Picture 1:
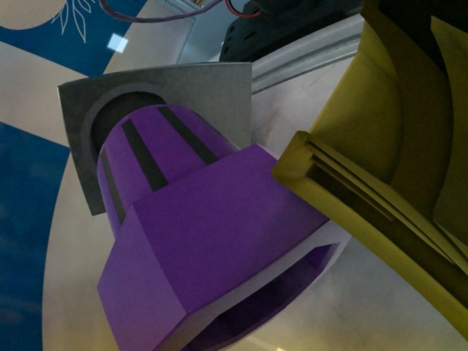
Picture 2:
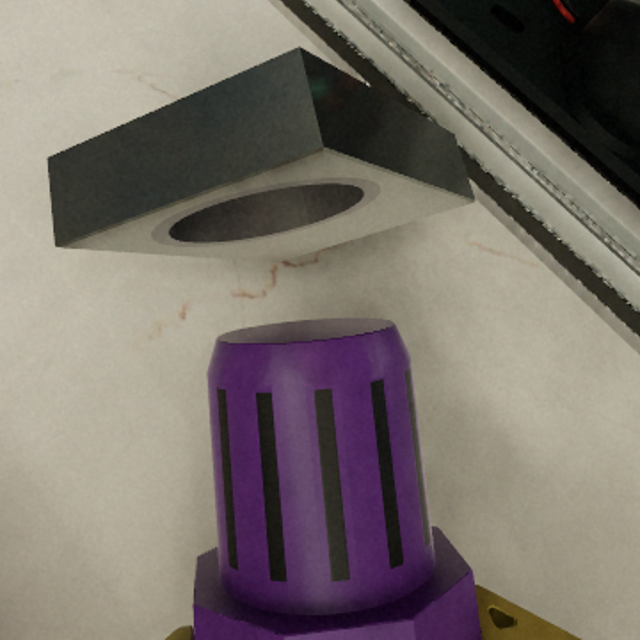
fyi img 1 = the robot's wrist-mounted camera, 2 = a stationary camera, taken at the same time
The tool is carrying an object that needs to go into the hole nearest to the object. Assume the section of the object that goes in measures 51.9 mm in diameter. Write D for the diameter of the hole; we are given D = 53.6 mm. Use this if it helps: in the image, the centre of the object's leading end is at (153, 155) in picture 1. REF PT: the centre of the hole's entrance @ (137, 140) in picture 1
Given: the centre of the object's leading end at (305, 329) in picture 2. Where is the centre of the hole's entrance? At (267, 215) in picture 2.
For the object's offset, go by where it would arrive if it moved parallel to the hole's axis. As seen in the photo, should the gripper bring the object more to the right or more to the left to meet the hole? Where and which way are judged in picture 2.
It should bring it more to the left.

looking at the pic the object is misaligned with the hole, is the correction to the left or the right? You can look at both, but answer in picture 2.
to the left

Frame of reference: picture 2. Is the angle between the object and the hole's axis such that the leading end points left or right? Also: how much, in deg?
7° right

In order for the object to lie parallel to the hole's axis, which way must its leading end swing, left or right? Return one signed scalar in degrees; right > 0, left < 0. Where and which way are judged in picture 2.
-7

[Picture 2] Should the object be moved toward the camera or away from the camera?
toward the camera

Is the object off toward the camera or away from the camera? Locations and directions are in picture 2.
away from the camera

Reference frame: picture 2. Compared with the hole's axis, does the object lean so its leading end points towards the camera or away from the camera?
Towards

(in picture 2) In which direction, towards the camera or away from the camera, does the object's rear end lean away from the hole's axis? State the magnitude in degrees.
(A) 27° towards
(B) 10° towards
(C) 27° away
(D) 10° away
D

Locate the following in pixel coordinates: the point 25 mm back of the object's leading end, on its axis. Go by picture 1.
(175, 190)

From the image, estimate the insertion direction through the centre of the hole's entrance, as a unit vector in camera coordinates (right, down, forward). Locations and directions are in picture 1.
[-0.48, -0.43, 0.77]

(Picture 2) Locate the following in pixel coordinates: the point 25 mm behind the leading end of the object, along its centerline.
(314, 433)

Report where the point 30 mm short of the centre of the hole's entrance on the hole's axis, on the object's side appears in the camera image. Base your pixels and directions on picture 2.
(290, 330)

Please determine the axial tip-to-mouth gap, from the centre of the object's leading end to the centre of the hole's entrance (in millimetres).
30.4

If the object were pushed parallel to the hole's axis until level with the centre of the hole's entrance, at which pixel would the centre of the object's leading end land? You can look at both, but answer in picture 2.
(281, 214)

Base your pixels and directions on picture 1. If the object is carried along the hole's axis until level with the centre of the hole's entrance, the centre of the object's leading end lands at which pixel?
(143, 135)
